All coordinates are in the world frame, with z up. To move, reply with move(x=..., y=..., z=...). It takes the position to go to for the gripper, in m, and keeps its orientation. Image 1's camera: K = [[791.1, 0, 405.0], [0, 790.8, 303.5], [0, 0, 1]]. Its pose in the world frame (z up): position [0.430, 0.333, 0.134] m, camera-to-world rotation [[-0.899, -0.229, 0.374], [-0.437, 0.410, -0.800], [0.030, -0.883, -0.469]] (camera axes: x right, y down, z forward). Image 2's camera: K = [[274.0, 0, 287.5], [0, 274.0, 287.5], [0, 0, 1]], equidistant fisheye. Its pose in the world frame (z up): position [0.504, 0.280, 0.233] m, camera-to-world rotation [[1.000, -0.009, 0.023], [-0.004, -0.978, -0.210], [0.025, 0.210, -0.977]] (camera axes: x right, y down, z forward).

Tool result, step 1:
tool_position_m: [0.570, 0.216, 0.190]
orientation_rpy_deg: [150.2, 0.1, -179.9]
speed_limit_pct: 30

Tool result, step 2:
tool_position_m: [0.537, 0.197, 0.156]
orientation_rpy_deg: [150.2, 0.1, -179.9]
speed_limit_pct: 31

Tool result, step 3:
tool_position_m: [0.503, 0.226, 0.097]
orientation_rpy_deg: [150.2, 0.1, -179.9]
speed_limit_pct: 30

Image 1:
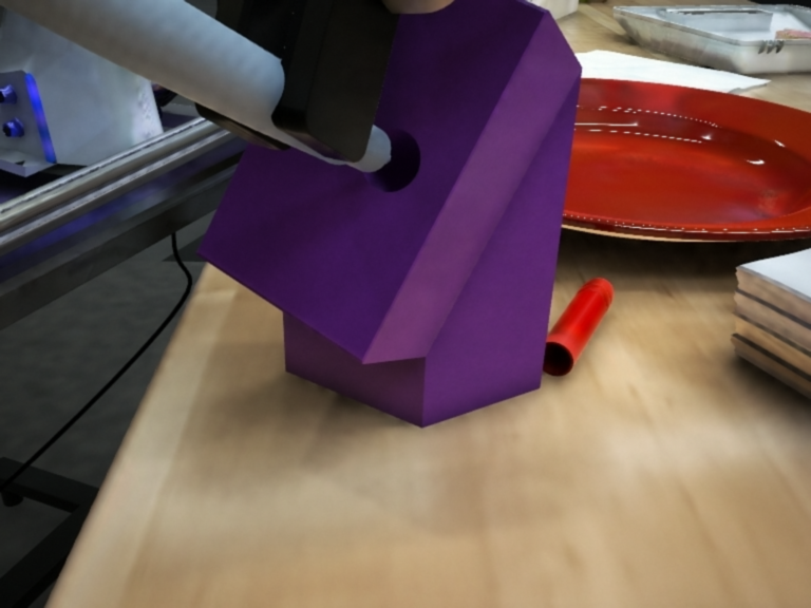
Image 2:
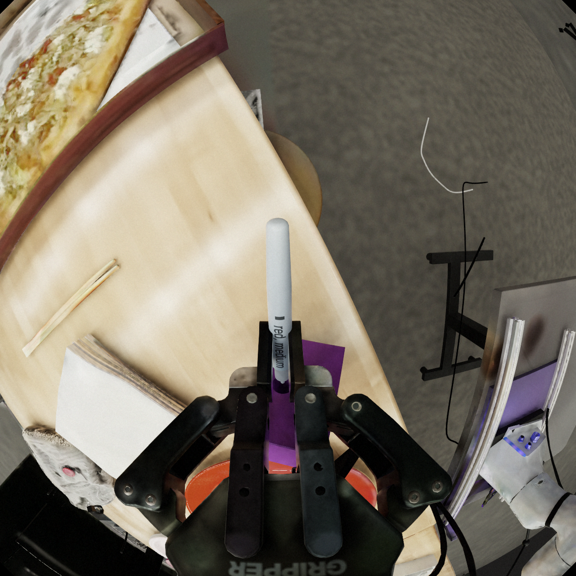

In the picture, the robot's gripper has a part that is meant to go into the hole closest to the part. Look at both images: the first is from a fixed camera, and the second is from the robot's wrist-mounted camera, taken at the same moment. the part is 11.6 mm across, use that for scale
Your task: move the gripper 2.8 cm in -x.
move(x=0.475, y=0.226, z=0.097)
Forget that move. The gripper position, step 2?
[0.537, 0.197, 0.156]
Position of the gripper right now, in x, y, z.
[0.503, 0.226, 0.097]
